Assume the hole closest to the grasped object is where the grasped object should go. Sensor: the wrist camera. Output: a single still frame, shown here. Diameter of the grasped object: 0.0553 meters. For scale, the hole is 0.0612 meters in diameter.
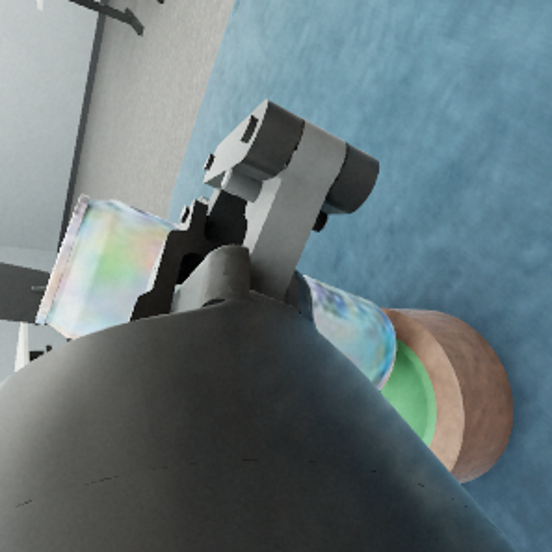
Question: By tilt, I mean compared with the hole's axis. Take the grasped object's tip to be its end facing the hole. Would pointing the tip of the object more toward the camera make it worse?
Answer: Yes

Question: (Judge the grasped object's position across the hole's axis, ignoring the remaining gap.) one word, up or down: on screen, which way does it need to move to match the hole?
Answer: down

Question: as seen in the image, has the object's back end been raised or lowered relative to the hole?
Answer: it's been raised.

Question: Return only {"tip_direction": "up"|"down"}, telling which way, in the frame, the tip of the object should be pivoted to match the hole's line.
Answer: {"tip_direction": "up"}
